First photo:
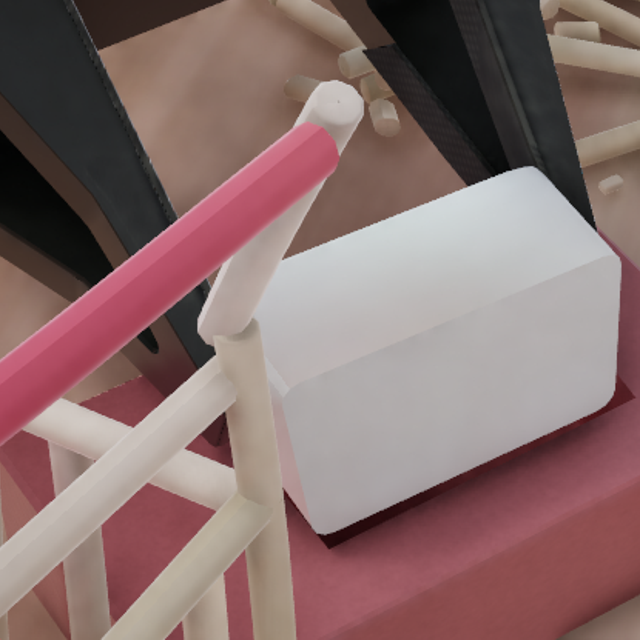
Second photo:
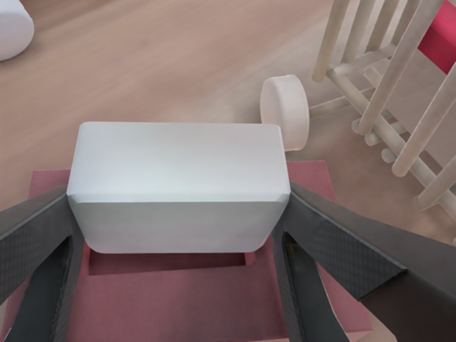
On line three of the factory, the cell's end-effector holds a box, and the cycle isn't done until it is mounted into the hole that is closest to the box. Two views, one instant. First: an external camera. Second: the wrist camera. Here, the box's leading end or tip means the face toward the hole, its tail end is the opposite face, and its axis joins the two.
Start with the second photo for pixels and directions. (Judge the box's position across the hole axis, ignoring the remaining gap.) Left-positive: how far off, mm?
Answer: -4.6 mm
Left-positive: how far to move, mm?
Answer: 4.6 mm
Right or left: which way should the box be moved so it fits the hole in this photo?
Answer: left
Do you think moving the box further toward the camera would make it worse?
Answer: No
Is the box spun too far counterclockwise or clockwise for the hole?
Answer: Clockwise
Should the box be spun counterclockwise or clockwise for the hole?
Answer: Counterclockwise
